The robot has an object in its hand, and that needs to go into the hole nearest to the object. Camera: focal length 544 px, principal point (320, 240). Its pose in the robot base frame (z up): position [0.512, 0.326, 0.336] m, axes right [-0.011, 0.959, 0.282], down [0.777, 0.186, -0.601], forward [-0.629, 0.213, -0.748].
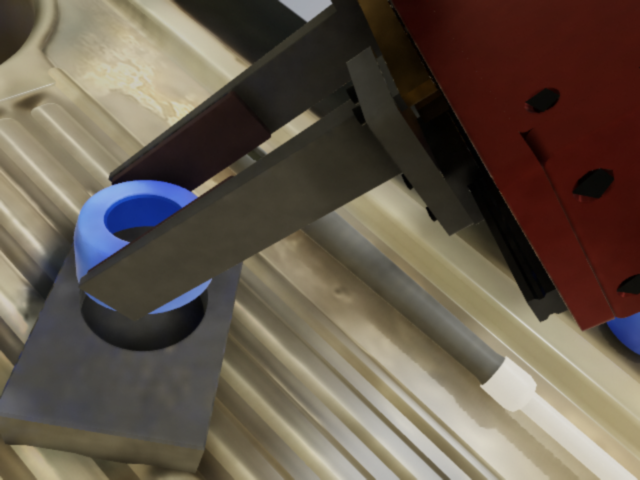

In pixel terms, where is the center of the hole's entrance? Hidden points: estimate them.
(145, 294)

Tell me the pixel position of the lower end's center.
(147, 265)

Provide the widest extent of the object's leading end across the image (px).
138 px

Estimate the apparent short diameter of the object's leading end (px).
93 px

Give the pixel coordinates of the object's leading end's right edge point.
(214, 265)

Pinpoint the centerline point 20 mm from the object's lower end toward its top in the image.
(146, 219)

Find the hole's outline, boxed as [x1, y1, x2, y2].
[78, 245, 207, 350]

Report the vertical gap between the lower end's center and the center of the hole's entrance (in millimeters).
21 mm

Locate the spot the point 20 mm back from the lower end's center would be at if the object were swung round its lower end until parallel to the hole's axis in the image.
(150, 228)

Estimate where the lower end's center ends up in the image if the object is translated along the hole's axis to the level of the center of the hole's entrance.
(145, 297)

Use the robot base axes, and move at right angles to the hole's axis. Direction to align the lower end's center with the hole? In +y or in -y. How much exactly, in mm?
0 mm

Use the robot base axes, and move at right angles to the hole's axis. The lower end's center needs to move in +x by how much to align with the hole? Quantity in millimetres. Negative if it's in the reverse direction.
-1

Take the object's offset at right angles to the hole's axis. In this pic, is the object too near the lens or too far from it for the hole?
Too near

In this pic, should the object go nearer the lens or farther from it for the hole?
Farther

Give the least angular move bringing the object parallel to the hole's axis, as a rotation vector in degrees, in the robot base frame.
[-6, 10, 0]

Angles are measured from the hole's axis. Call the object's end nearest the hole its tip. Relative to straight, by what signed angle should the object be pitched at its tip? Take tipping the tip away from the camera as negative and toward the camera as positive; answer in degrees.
-10.6°

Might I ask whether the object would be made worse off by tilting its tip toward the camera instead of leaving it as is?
Yes

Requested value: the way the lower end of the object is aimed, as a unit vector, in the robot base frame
[0.17, 0.11, -0.98]

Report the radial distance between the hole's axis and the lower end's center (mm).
1 mm
